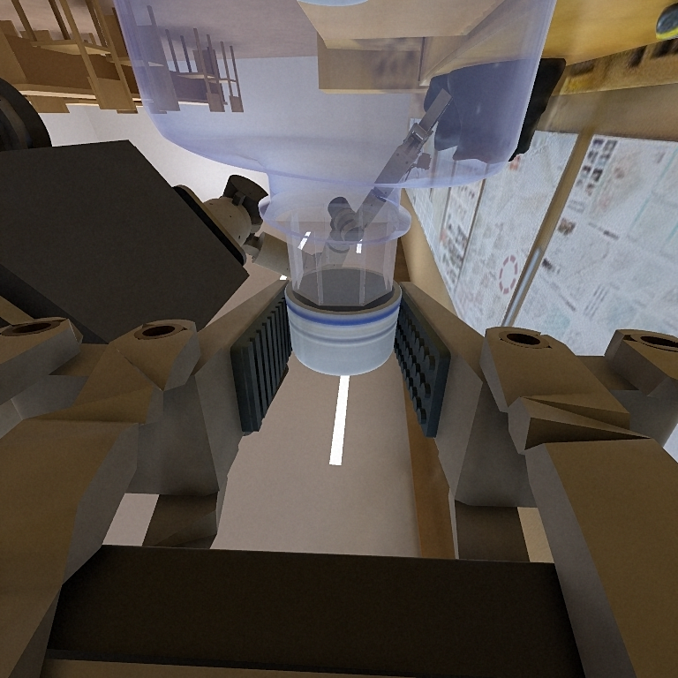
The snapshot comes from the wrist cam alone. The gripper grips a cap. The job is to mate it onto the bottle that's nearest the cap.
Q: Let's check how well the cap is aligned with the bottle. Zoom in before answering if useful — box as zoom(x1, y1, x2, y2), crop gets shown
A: zoom(280, 200, 470, 390)
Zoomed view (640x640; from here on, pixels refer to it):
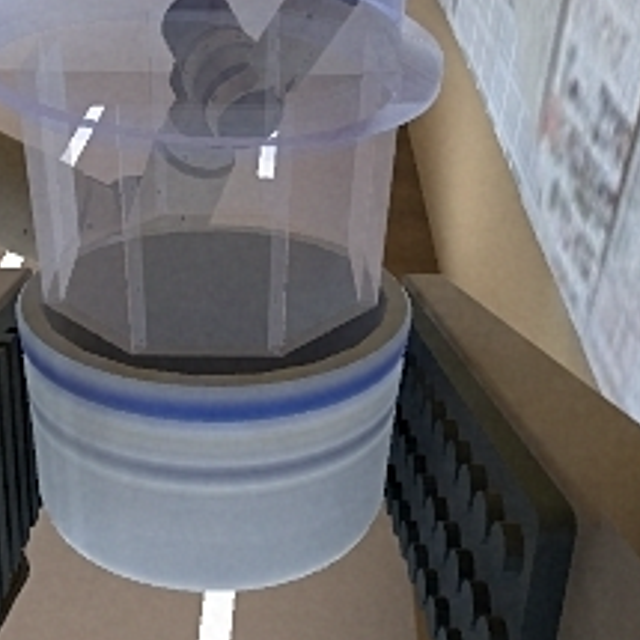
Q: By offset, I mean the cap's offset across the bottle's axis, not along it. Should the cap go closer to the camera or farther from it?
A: Closer
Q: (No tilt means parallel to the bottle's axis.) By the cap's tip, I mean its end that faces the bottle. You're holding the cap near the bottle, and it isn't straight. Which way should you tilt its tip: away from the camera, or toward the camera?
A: toward
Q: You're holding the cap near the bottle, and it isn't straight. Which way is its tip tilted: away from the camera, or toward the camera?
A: away
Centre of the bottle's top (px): (213,272)
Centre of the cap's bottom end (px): (213,292)
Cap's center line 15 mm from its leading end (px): (211,438)
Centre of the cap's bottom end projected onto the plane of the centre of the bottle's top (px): (213,264)
